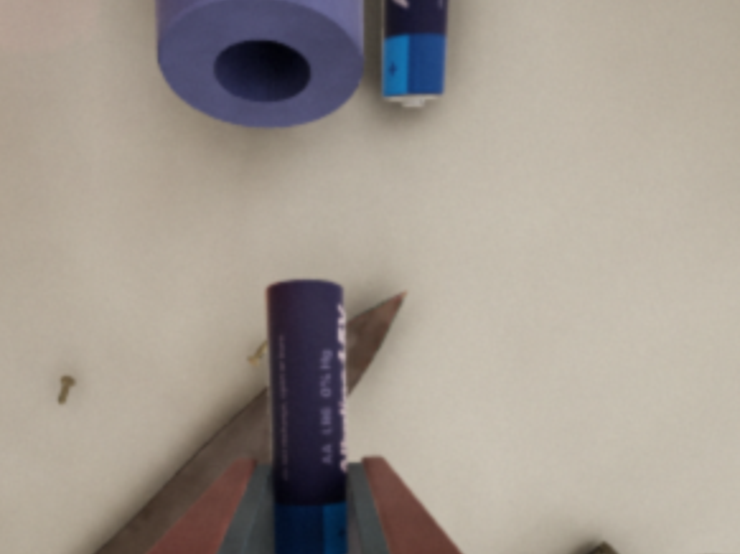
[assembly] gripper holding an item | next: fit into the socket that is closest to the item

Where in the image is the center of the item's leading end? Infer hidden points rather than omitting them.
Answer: (304,286)
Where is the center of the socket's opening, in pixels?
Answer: (262,73)
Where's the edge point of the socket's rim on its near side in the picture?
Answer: (260,39)
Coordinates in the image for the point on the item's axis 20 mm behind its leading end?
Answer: (307,400)
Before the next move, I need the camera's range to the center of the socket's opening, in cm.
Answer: 12.4 cm
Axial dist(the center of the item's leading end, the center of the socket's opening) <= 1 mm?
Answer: no
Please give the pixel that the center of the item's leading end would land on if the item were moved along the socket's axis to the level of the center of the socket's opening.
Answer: (299,79)
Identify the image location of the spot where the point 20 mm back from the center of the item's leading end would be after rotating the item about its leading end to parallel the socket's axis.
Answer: (307,400)
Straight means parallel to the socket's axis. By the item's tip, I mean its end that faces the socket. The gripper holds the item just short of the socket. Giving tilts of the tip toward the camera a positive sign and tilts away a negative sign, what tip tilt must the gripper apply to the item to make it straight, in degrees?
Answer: -4°
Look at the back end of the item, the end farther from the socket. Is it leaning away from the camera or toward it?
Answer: Away
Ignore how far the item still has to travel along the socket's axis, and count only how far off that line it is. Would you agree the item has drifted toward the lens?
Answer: No
